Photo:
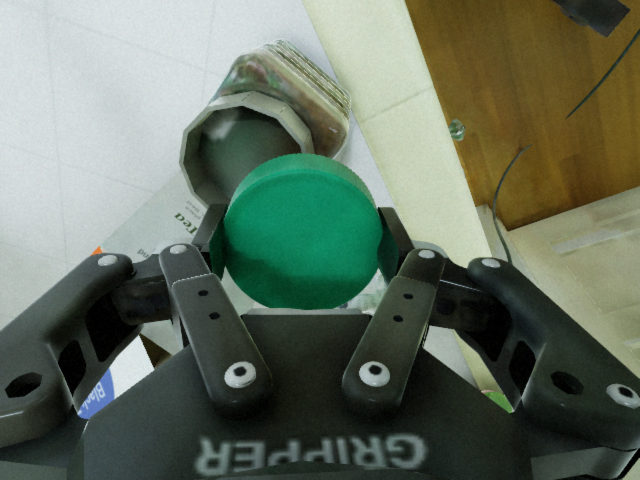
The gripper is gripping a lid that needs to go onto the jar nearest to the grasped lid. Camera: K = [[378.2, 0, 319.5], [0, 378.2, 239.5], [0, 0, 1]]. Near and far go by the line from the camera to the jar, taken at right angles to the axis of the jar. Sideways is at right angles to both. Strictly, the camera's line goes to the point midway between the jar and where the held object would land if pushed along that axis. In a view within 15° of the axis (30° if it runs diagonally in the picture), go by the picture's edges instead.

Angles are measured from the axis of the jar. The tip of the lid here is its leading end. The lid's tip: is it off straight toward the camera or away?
Away, by 8°.
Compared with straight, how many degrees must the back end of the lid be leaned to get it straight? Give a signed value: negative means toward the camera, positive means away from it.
+8°
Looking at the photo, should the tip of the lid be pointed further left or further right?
It should be pointed further right.
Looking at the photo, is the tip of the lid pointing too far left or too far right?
It's pointing too far left.
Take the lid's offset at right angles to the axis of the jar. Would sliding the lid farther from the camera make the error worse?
Yes
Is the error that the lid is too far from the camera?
Yes
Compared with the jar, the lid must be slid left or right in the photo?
Left
